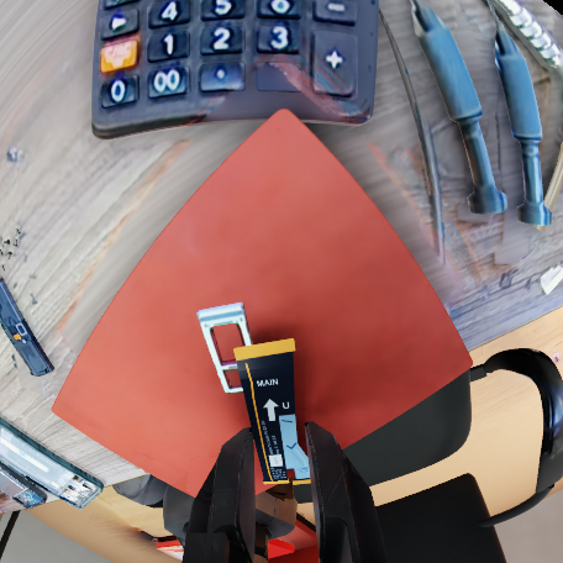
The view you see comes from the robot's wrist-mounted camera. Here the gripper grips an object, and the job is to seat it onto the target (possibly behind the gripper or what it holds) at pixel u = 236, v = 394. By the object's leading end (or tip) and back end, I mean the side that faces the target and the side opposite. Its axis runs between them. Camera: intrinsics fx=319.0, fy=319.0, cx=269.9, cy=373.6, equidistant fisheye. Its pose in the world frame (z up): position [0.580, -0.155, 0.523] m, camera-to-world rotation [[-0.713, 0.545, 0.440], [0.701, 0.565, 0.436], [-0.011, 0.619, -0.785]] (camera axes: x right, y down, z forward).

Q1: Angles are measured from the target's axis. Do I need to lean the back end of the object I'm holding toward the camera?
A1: Yes.
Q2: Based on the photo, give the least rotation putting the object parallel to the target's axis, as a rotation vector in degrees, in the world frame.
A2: [4, -3, 0]
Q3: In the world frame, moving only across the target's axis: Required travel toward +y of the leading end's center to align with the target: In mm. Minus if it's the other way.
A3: -21.3
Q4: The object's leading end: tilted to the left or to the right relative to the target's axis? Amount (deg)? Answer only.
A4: Left, 1.1°
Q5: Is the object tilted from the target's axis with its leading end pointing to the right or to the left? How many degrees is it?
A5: Left, 1.1°
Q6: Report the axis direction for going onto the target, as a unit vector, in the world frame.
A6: [0.00, 0.00, -1.00]
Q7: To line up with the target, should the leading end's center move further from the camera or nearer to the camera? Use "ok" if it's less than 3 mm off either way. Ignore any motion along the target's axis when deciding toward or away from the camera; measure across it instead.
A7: Nearer
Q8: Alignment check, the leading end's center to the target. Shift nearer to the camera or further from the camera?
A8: Nearer
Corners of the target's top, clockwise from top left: [283, 103], [478, 364], [222, 511], [48, 412]
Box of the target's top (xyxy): [48, 103, 478, 511]
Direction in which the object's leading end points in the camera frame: [0.00, -0.69, 0.73]
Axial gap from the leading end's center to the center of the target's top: 6.9 mm
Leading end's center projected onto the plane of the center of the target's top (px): [275, 421]
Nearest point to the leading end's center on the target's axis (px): [235, 406]
